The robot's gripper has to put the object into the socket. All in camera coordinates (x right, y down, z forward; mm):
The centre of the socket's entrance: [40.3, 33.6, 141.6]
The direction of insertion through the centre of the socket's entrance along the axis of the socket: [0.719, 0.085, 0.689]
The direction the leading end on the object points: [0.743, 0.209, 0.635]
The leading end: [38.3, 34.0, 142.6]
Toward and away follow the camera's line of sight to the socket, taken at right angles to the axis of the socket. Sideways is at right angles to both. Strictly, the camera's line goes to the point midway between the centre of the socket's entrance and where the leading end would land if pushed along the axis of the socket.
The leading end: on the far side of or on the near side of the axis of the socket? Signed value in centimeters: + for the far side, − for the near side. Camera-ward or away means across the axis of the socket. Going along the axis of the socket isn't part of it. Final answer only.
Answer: 0.22
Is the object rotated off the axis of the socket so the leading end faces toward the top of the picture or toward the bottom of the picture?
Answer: down
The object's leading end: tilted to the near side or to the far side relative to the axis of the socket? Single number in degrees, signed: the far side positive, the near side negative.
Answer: -1
